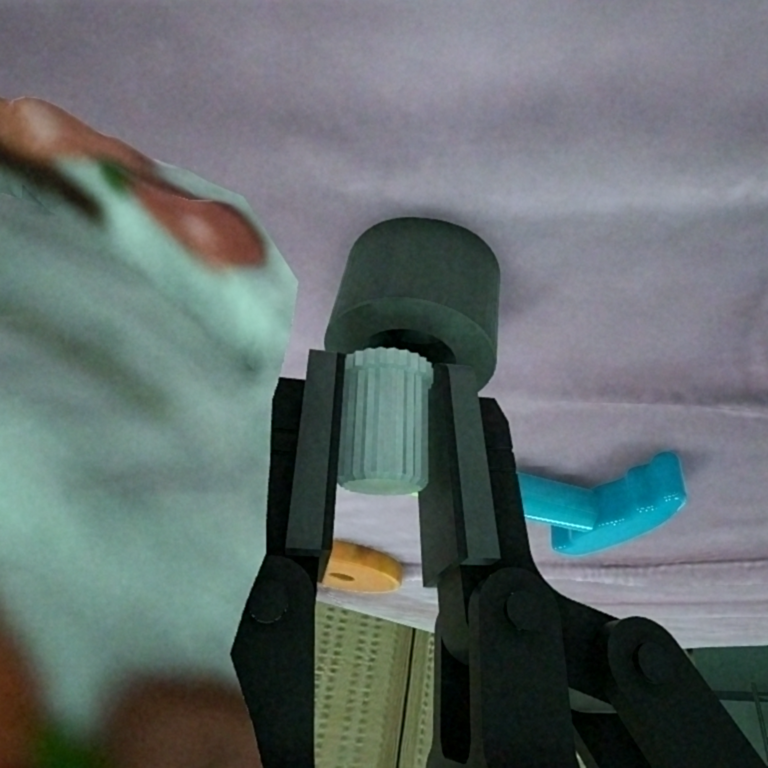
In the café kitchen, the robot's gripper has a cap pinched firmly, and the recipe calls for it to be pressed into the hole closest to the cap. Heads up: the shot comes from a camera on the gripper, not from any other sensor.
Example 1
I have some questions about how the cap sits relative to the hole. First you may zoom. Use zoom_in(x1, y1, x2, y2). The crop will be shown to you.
zoom_in(190, 310, 570, 690)
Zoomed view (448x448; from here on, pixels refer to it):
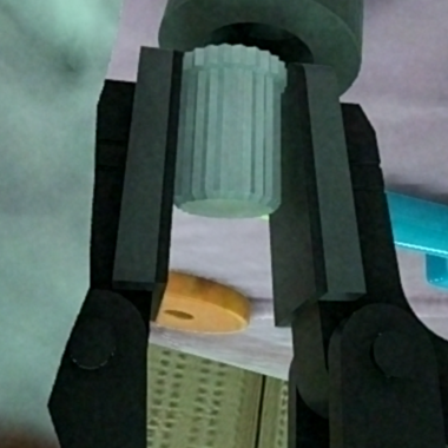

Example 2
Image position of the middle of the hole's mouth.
[257, 60]

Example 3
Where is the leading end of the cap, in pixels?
[230, 69]

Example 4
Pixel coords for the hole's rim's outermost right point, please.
[313, 70]

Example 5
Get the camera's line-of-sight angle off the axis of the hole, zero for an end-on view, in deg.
53°

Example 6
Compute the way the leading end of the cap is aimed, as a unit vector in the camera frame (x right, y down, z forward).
[0.03, -0.92, 0.40]

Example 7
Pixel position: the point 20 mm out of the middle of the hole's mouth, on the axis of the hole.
[241, 152]

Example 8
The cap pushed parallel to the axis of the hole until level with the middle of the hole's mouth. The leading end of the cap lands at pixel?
[239, 23]

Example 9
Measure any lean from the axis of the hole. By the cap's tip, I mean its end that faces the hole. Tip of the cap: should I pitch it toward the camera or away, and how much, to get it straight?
Away, 10°

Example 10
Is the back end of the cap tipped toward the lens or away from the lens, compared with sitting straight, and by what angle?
Away from the lens, 10°

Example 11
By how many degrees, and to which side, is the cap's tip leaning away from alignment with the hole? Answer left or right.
8 degrees, left

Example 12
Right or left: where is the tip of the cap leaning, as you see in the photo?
left

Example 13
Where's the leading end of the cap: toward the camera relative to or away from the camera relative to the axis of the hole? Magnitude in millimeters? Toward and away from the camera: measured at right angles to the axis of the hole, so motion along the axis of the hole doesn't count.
toward, 9.6 mm

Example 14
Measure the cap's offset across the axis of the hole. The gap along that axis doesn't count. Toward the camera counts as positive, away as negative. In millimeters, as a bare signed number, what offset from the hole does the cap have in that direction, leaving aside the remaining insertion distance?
9.6
